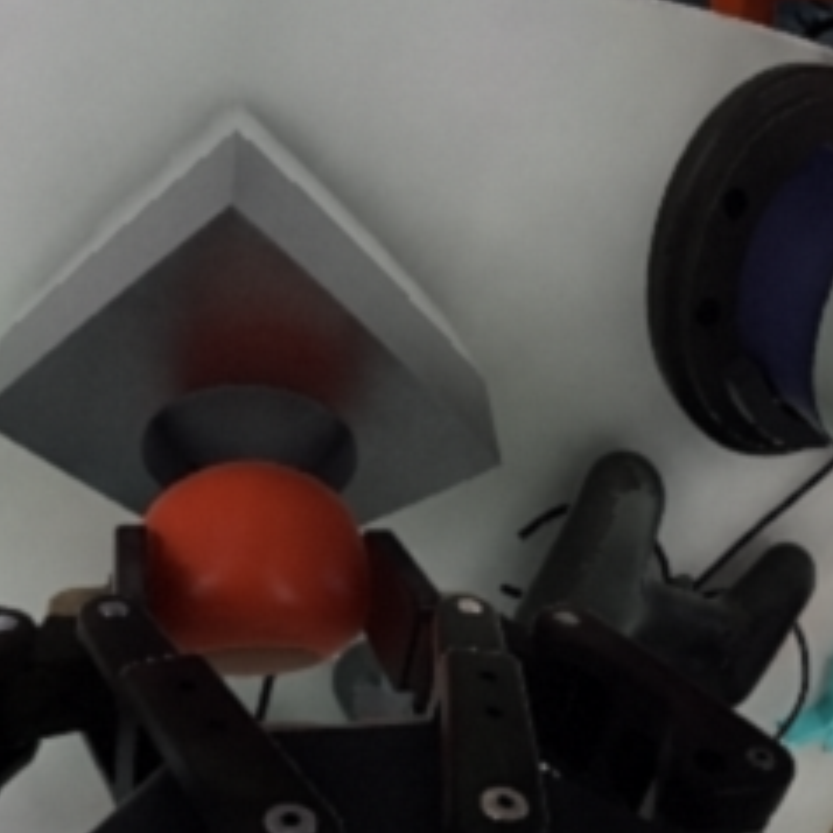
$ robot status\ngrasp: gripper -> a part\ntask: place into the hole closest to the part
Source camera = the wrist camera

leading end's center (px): [244, 489]
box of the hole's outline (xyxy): [140, 385, 358, 518]
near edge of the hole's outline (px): [253, 384]
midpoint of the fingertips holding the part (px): [251, 561]
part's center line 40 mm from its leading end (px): [250, 646]
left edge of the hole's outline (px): [140, 452]
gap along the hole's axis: 9.5 mm
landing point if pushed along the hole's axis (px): [246, 459]
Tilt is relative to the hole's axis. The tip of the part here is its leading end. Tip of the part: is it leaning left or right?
Left.
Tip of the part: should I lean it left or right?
Right.
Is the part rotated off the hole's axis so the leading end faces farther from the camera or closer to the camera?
closer
